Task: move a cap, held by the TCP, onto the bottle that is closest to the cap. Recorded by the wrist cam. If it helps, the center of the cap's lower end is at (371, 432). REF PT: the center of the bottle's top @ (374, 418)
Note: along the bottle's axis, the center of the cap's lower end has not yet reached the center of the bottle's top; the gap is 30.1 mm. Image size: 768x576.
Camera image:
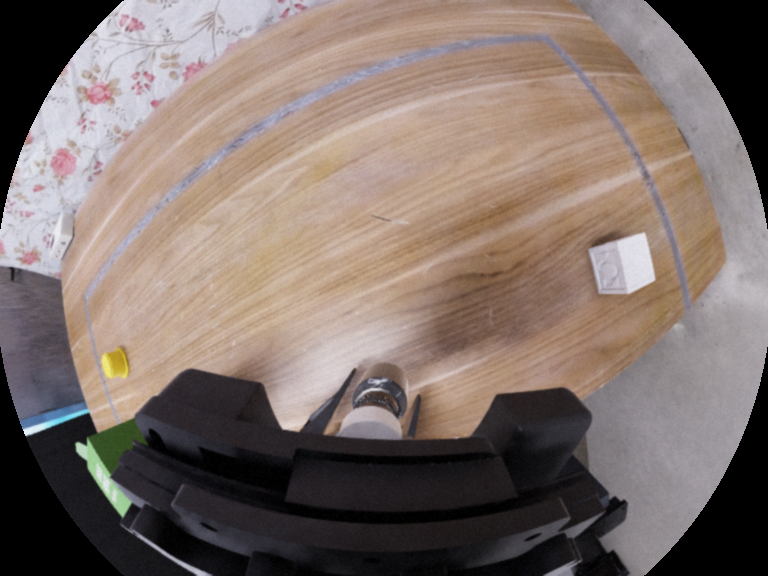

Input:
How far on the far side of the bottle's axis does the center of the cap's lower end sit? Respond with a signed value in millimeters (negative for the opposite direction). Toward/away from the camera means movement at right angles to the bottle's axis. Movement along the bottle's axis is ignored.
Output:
-6

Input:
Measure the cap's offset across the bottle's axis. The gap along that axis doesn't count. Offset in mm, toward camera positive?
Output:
6 mm

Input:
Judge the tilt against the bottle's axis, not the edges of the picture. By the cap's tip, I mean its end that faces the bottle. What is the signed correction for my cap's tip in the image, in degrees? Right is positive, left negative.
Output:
5°

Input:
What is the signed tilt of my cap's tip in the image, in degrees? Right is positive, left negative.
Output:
-5°

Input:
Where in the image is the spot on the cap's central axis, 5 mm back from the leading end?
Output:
(370, 436)

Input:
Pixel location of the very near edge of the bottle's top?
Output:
(380, 399)

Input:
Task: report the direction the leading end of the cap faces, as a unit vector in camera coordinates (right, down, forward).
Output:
[0.01, 0.00, 1.00]

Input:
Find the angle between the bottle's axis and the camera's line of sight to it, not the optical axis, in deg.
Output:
28°

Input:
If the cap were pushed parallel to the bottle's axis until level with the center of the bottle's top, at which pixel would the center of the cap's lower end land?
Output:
(377, 412)

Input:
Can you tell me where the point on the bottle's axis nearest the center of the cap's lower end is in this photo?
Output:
(367, 439)
